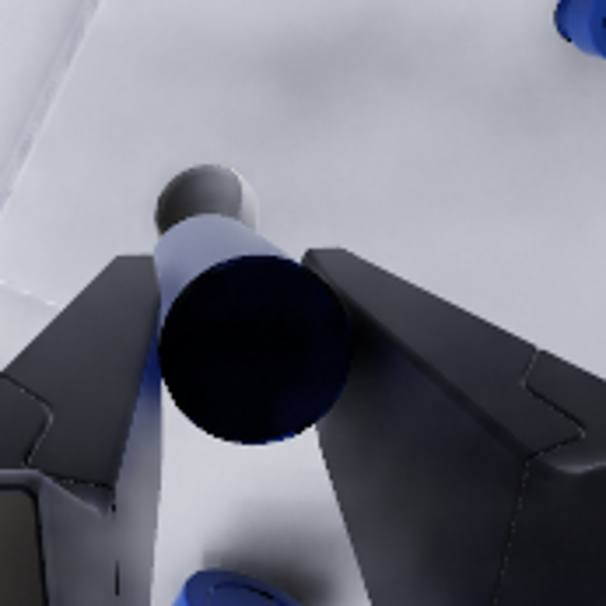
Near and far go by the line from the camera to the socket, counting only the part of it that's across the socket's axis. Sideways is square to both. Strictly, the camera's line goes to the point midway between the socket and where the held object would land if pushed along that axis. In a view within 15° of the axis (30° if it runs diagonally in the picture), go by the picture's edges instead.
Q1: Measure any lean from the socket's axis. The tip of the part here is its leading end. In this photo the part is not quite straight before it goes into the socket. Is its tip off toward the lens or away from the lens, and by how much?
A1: Away from the lens, 11.1°
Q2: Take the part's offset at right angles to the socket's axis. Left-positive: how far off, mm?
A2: 4.1 mm
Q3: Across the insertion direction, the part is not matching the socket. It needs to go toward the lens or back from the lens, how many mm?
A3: Back from the lens, 4.4 mm.
